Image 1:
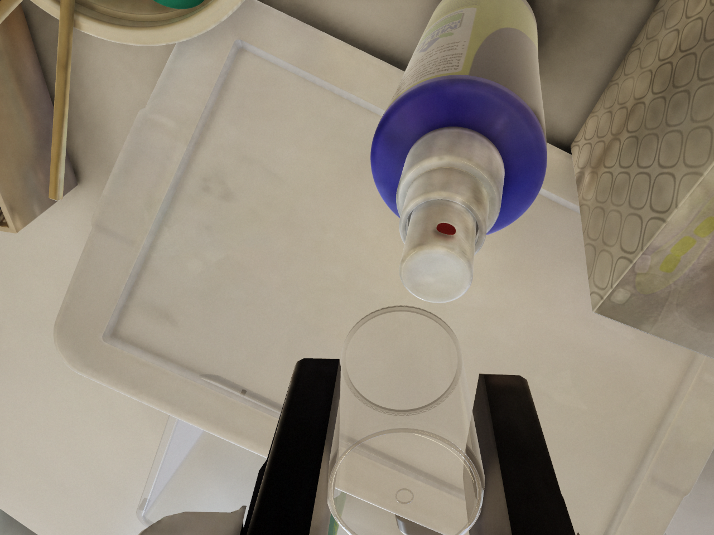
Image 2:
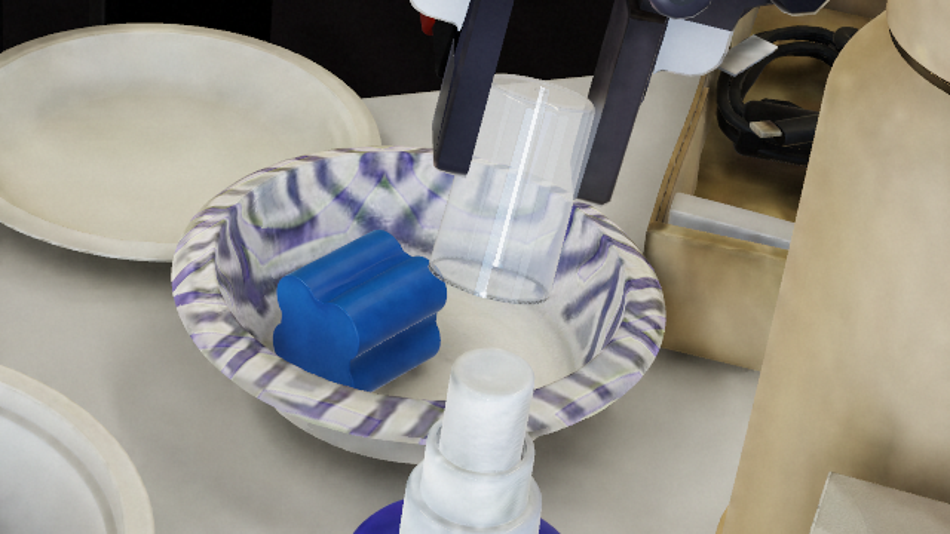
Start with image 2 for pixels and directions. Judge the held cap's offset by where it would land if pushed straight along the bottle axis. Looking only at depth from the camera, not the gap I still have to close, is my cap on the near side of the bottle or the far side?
It's on the near side.
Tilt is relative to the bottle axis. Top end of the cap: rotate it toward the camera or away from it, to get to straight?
Toward
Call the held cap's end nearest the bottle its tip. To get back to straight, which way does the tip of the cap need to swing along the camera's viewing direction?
Away from the camera
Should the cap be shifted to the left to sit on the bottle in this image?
No
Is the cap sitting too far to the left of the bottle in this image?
Yes
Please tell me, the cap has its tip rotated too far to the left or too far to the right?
Too far to the left.
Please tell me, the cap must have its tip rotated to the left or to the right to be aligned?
To the right.
